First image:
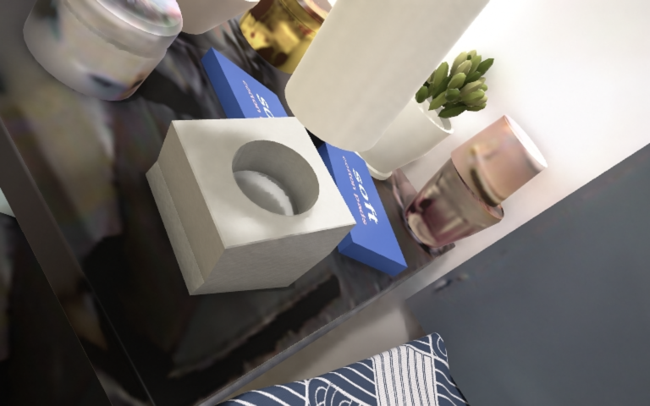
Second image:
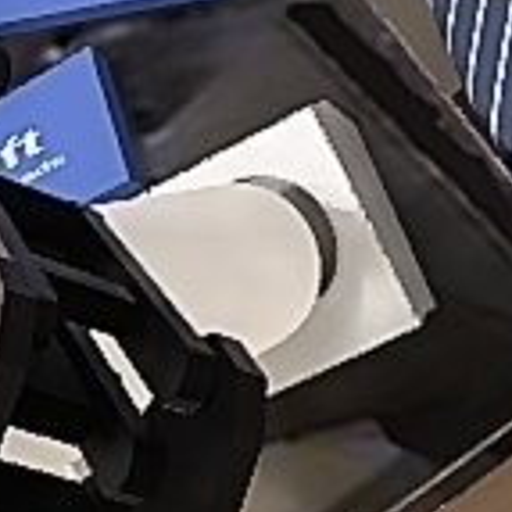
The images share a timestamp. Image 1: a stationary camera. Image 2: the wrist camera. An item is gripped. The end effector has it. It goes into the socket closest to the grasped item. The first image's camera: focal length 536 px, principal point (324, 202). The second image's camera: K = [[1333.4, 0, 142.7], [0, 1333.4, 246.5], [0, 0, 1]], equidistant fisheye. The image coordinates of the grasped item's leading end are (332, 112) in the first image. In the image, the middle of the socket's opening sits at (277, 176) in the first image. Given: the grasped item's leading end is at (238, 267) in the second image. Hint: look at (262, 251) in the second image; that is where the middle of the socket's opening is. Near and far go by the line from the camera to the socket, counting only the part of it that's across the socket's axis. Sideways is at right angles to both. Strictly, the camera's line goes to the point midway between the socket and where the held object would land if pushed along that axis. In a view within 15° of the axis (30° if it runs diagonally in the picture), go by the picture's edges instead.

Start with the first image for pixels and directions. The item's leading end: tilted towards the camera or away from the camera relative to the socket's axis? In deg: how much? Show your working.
If it were straight, the item would be seen about 54° from end-on
It's seen about 61° from end-on
Its rear end leans 61 - 54 = 7° away from the camera, so its leading end points towards the camera
Answer: 7° towards
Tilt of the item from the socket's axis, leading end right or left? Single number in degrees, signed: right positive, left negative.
-1
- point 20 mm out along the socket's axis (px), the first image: (294, 148)
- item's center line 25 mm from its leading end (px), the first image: (366, 63)
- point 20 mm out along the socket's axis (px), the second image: (248, 263)
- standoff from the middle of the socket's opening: 48.0 mm
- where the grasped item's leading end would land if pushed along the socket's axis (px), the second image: (275, 237)
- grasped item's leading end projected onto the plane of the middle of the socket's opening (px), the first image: (284, 184)
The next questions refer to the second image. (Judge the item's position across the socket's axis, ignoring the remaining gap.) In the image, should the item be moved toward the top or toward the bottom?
Bottom
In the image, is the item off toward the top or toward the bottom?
Top
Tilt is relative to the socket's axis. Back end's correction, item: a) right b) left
a
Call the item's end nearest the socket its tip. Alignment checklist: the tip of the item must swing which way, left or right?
left
